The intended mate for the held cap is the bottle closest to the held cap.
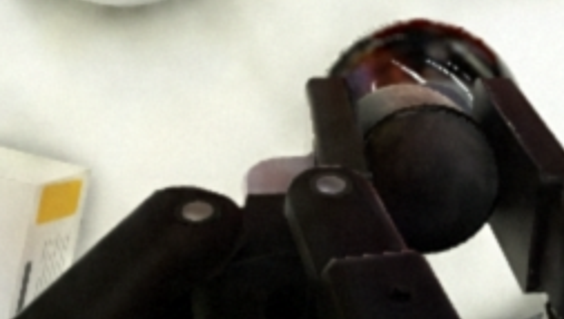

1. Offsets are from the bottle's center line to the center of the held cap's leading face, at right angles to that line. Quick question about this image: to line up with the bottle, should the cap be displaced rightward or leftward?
It should be displaced rightward.

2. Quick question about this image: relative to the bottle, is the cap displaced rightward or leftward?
It's displaced leftward.

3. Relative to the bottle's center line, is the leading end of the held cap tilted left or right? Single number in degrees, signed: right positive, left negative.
-9

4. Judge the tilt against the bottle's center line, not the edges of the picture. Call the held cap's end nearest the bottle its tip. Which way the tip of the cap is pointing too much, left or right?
It points too much to the left.

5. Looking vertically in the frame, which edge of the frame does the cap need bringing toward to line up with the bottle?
The top edge

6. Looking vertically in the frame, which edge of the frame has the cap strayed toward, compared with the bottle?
The bottom edge

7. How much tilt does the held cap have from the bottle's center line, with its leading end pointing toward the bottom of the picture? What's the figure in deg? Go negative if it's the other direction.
-10

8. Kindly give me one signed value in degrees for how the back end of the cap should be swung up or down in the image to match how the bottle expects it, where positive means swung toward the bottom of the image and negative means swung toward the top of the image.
-10°

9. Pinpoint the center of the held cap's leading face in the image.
(402, 152)

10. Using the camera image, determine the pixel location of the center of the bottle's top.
(428, 130)

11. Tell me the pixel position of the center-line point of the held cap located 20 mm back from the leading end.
(426, 181)

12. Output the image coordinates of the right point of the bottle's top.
(477, 131)

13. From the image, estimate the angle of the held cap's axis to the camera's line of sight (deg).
18 degrees

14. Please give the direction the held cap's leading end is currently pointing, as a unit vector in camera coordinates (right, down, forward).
[-0.06, -0.09, 0.99]

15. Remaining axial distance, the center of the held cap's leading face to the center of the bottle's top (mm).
Unclear when looking along the axis: about 26 to 48 mm. A look from the side would settle it.

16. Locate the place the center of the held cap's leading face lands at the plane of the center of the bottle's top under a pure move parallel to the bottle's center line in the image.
(397, 140)

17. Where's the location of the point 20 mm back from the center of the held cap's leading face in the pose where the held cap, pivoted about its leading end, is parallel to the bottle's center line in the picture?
(406, 161)
